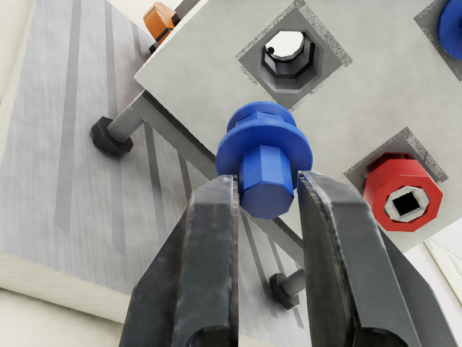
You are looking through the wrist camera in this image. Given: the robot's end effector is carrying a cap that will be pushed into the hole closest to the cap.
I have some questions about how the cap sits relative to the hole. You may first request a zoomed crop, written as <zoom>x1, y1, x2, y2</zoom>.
<zoom>110, 0, 390, 280</zoom>
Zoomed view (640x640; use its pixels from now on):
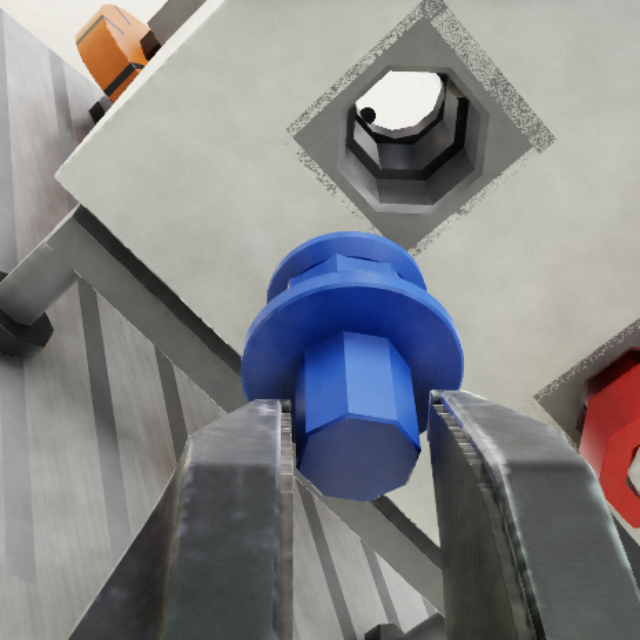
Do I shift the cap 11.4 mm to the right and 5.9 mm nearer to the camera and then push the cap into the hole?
Not yet. Tilt the cap's tail end 13.3 degrees nearer to the camera, pivoting on its leading end. Then make that move, and push it straight in.
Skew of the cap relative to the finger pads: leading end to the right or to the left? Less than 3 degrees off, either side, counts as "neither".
neither
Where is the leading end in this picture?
x=345, y=289
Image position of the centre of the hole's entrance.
x=413, y=141
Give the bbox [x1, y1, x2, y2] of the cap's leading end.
[270, 224, 420, 348]
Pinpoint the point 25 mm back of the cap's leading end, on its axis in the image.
x=356, y=439
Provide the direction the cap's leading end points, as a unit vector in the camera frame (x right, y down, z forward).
[0.01, -0.65, 0.76]
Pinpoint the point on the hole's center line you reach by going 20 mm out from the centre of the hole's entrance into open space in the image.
x=425, y=181
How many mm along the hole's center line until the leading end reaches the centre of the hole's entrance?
Unclear from nearly end-on: about 24 to 40 mm. A look from the side would settle it.
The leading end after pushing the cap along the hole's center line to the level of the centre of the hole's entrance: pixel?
x=341, y=196
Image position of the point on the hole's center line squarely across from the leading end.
x=438, y=222
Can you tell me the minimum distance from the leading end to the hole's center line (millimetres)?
12.8 mm
